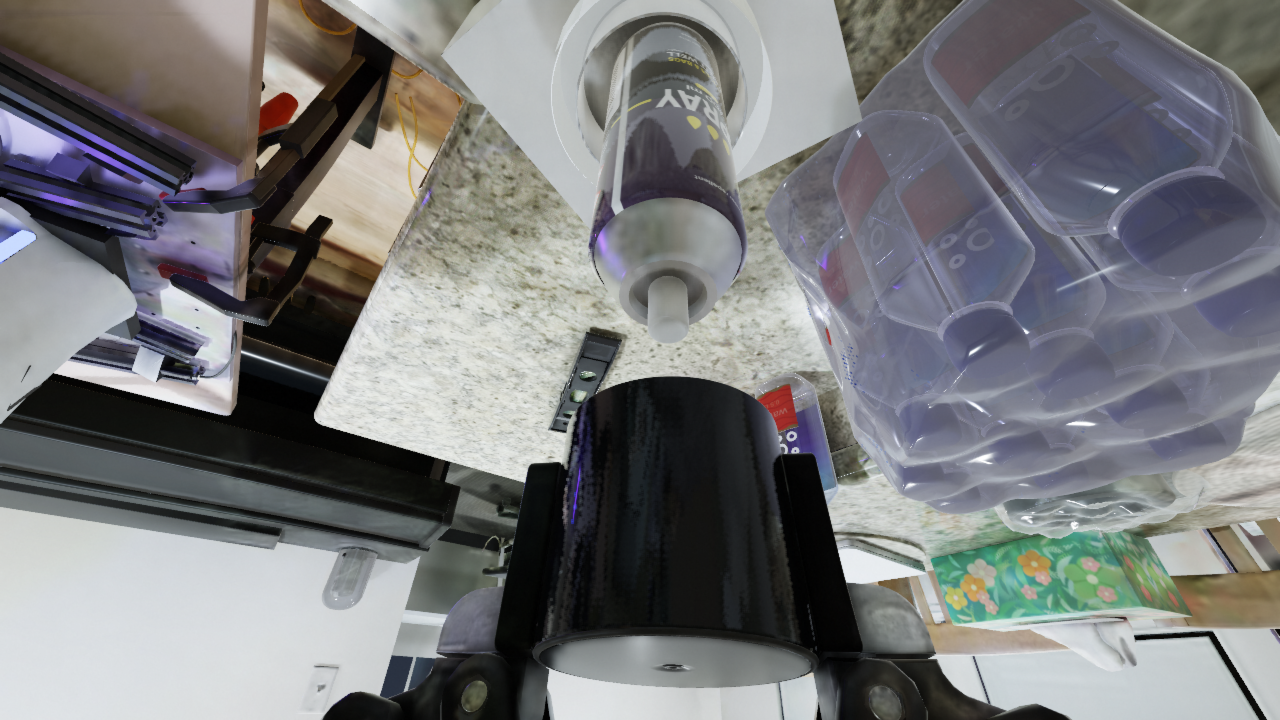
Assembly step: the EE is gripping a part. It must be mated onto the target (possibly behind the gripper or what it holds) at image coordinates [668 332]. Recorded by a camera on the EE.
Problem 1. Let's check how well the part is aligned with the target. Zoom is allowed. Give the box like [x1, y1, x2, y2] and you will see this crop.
[440, 170, 900, 630]
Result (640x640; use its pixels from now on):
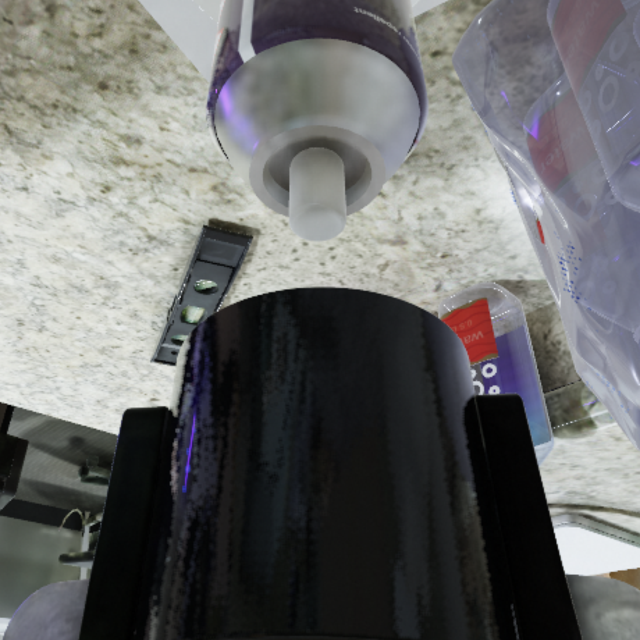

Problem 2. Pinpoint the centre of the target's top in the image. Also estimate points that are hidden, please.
(317, 226)

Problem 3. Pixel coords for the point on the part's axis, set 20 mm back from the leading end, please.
(322, 487)

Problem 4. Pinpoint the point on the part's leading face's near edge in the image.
(320, 285)

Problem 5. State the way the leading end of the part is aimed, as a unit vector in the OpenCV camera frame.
[0.04, -0.74, 0.67]

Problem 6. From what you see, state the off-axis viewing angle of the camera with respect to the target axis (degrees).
50.3

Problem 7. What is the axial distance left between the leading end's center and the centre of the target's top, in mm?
33.2

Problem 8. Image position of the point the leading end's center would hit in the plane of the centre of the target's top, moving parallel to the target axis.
(319, 236)

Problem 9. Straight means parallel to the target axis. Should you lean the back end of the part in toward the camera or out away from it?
away

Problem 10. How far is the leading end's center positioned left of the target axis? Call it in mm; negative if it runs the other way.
-0.3

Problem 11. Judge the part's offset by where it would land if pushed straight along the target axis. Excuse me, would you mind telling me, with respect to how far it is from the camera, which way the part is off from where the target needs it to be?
Too far from the camera
